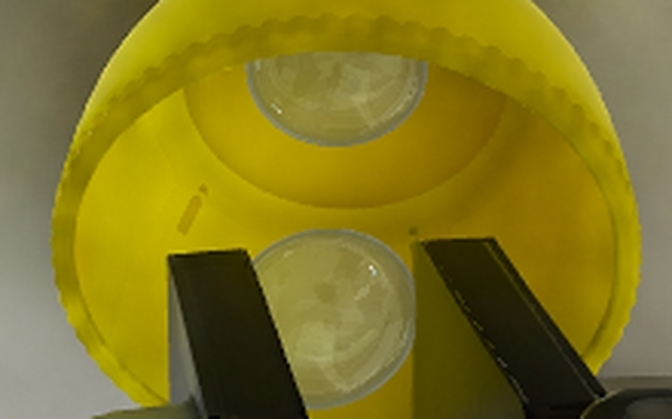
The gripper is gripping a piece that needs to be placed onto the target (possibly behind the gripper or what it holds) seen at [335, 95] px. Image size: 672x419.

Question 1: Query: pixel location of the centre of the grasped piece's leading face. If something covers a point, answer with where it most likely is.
[315, 304]
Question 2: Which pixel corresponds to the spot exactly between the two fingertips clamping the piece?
[324, 342]
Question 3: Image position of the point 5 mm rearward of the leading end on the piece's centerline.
[325, 336]
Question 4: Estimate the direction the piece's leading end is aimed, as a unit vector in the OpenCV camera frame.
[-0.08, -0.56, 0.82]
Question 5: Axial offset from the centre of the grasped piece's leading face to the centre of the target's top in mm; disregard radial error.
31.1 mm
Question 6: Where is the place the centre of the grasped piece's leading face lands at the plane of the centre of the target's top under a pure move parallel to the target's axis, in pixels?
[323, 114]
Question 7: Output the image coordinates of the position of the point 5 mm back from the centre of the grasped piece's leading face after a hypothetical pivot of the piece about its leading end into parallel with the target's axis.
[314, 339]
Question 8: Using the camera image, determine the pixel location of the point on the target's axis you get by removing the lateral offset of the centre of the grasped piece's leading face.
[328, 284]
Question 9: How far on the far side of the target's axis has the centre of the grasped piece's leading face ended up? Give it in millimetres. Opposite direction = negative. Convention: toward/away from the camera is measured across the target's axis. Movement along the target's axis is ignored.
2.5
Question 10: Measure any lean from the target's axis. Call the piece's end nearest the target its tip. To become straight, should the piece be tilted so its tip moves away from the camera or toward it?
It should be tilted so its tip moves toward the camera.
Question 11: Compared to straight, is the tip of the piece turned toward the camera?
No
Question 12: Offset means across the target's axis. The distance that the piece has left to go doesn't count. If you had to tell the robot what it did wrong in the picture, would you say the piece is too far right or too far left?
I'd say it's too far left.
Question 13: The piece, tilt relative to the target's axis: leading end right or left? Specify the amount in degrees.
12 degrees left
